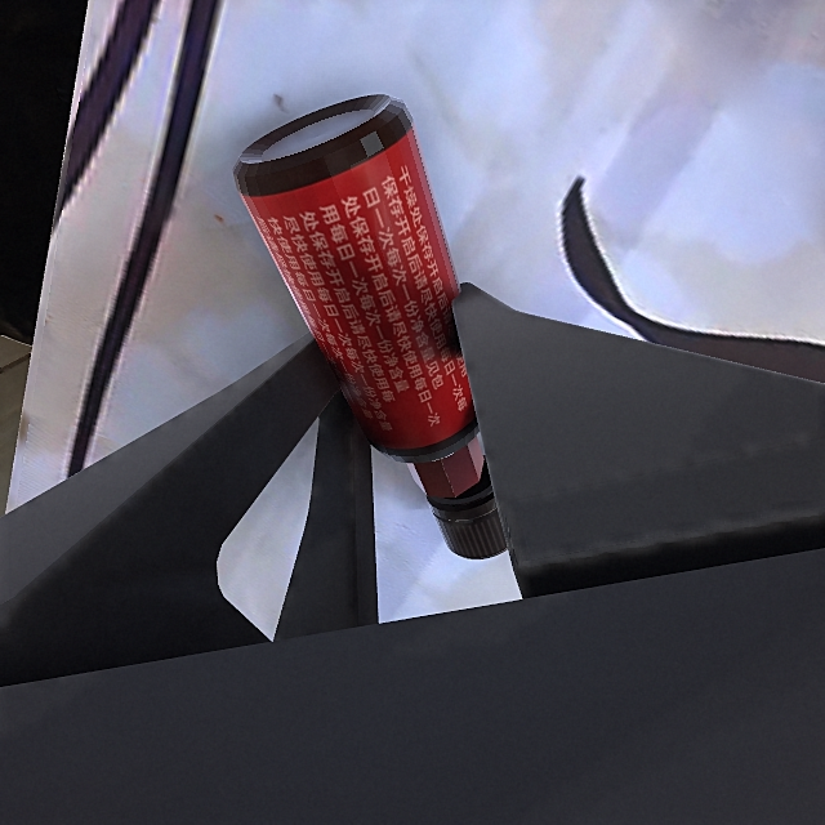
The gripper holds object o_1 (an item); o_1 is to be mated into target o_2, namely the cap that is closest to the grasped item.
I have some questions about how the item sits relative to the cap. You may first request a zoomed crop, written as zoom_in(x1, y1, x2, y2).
zoom_in(210, 250, 620, 660)
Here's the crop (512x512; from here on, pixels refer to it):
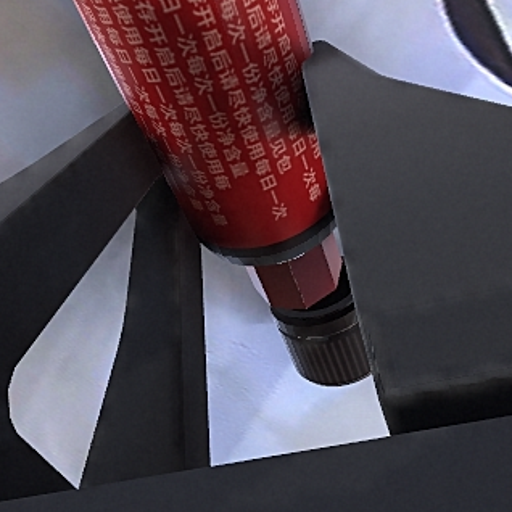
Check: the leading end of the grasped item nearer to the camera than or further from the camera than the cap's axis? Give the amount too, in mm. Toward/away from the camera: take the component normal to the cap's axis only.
6 mm nearer
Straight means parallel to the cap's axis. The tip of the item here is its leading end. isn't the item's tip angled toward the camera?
no
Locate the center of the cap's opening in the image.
(318,285)
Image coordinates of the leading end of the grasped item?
(298,274)
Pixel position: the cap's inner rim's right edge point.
(357,270)
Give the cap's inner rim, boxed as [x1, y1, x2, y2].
[279, 260, 358, 312]
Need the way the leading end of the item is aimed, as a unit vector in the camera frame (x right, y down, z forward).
[0.30, 0.72, 0.63]
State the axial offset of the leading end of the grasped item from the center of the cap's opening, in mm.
8
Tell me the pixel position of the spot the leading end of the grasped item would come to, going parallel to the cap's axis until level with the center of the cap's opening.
(311,309)
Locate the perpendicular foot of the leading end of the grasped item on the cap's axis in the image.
(306,251)
